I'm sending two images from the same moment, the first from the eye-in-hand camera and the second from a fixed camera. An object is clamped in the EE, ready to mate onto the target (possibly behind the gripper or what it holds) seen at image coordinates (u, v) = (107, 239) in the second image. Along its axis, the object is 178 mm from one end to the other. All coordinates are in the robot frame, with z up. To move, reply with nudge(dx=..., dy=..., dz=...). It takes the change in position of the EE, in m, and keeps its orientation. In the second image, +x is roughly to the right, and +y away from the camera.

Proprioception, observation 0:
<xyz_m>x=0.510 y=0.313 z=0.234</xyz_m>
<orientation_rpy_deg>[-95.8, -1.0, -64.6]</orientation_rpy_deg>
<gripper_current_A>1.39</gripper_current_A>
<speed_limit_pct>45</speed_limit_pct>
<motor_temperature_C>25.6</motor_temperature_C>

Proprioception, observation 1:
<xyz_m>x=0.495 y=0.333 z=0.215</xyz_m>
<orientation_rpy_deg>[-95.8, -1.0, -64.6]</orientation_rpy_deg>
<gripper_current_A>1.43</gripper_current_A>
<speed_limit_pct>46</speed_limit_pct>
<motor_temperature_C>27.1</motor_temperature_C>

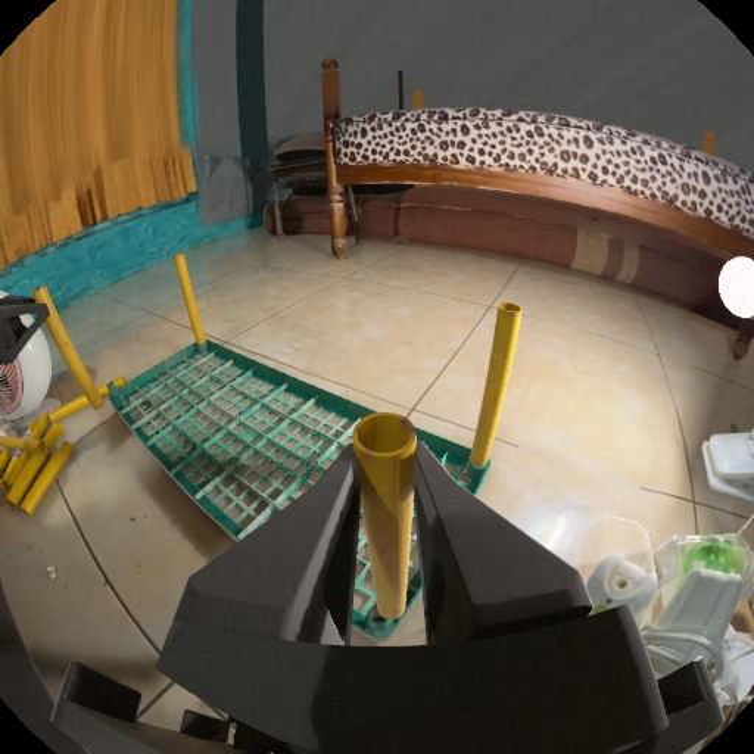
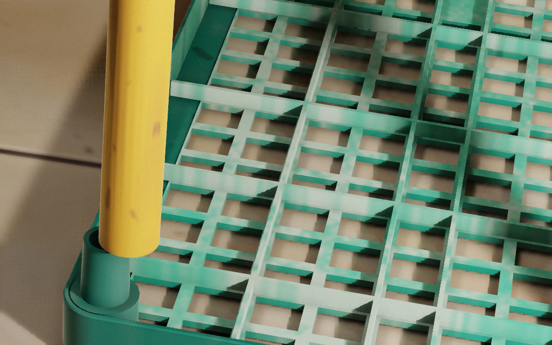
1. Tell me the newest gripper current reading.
1.43 A
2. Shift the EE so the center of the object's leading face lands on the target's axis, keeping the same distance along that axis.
nudge(dx=-0.008, dy=0.007, dz=0.000)
